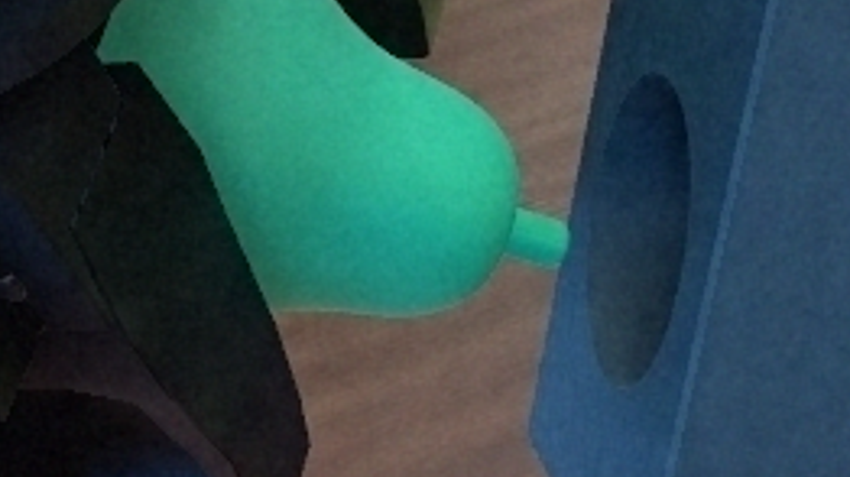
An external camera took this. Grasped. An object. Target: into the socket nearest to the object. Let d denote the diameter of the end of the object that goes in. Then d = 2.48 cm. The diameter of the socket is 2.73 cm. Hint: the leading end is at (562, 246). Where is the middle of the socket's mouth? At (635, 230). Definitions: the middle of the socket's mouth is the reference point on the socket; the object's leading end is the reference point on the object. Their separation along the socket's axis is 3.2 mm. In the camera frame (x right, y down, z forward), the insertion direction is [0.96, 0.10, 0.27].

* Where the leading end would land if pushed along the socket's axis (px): (595, 250)
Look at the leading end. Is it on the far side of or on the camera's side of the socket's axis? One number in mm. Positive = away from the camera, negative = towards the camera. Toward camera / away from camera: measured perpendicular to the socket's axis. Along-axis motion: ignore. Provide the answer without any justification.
11.1
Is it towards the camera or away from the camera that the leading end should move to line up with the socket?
Towards
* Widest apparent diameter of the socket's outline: 318 px
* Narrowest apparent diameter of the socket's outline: 97 px
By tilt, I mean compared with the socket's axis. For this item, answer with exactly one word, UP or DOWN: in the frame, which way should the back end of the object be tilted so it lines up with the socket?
DOWN
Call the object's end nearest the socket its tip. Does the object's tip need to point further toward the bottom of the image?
No
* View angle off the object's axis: 68°
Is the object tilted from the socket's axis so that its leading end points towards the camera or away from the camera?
Away
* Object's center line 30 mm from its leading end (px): (249, 149)
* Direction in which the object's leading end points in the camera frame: [0.89, 0.27, 0.37]
